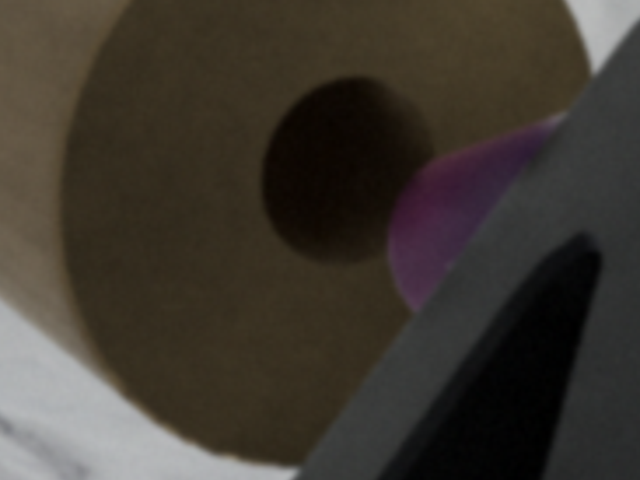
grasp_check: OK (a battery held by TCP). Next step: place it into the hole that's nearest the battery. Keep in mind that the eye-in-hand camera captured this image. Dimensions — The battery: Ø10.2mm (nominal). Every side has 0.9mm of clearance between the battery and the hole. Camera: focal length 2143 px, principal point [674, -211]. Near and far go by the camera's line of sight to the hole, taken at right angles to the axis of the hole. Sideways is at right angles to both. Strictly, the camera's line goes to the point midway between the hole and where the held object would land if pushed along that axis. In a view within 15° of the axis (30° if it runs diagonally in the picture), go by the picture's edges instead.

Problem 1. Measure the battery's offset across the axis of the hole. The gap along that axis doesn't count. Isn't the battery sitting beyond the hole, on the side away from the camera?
No
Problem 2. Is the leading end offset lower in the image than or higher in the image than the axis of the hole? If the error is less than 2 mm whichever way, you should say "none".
none
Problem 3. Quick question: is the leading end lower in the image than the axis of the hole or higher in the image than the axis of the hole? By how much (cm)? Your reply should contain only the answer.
lower, 0.14 cm
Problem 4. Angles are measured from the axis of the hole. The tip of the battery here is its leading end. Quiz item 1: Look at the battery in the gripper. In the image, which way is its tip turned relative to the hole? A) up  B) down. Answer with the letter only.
B
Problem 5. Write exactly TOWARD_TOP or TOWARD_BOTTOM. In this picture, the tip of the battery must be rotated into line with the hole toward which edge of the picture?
TOWARD_TOP
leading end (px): [463, 247]
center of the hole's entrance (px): [349, 171]
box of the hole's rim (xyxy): [261, 77, 434, 265]
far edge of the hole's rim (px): [425, 204]
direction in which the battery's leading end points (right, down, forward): [-0.56, 0.30, 0.77]
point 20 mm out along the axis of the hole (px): [501, 236]
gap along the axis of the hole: 1.92 cm
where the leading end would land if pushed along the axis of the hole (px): [321, 182]
